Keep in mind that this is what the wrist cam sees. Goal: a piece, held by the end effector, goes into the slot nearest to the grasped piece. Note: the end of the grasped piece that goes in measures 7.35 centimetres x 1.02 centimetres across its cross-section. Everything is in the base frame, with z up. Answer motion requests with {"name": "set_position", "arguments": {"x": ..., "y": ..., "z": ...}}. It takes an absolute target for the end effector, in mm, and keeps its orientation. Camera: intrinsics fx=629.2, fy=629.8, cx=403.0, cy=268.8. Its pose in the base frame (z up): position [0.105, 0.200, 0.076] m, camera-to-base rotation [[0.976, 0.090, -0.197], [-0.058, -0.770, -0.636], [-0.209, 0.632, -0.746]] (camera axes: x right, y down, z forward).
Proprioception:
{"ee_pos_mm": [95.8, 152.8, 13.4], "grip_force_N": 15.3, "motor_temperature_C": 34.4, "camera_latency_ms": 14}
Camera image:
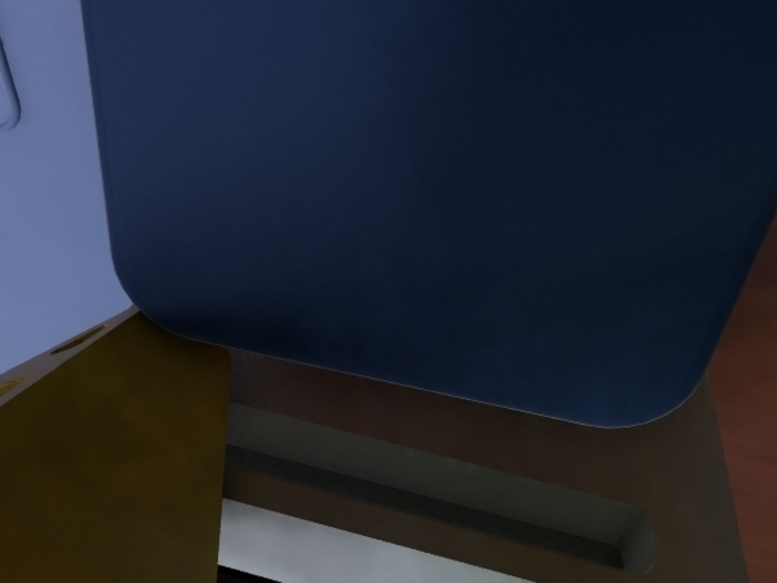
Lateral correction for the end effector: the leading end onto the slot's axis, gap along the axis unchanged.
{"name": "set_position", "arguments": {"x": 102.3, "y": 151.7, "z": 15.2}}
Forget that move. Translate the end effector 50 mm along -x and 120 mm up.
{"name": "set_position", "arguments": {"x": 45.8, "y": 152.8, "z": 133.4}}
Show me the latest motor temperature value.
34.4 C
